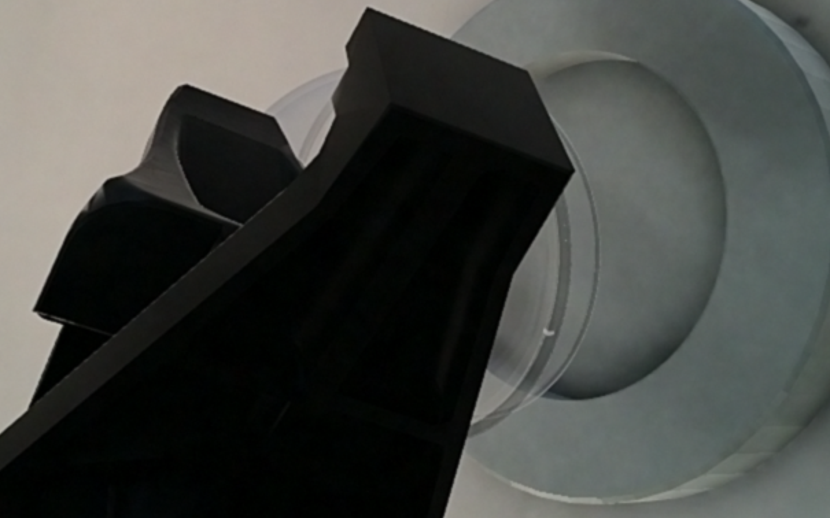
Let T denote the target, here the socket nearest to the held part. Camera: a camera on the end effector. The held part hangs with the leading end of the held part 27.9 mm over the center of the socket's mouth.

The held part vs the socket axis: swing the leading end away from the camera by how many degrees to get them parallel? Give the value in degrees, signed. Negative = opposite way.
-1

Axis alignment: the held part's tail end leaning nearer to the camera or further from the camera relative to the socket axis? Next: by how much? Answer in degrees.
1° nearer

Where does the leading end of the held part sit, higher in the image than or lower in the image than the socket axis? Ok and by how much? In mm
9.7 mm lower

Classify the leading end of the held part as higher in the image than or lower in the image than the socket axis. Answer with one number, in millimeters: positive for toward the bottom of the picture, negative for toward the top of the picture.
+9.7

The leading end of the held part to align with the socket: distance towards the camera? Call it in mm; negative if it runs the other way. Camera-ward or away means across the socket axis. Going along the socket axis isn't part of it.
+7.1

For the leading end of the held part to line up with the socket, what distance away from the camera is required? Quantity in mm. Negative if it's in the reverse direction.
-7.1
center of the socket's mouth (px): (558, 221)
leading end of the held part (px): (453, 244)
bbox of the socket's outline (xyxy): [429, 51, 726, 399]
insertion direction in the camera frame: [0.79, 0.16, 0.59]
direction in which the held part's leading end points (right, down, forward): [0.80, 0.05, 0.60]
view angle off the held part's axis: 42°
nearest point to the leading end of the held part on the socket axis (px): (483, 207)
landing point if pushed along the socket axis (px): (529, 255)
